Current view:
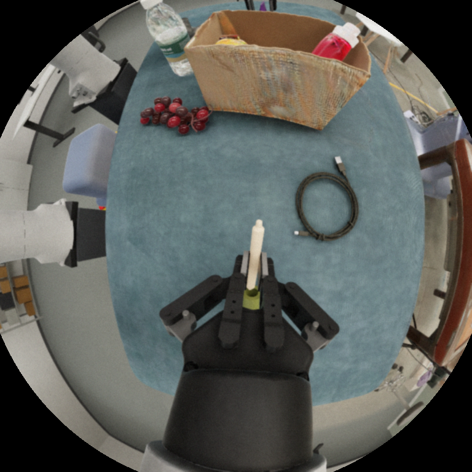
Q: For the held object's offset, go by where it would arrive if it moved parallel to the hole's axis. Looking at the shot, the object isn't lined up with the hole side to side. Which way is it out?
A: Left
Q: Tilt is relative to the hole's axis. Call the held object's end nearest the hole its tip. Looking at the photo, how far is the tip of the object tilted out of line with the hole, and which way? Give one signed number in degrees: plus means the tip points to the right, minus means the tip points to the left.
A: -4°
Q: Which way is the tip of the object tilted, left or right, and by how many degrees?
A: Left, 4 degrees
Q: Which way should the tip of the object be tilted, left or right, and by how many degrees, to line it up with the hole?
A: Right, 4 degrees
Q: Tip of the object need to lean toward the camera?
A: Yes
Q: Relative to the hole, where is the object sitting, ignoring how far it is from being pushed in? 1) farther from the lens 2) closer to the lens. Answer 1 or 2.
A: 1
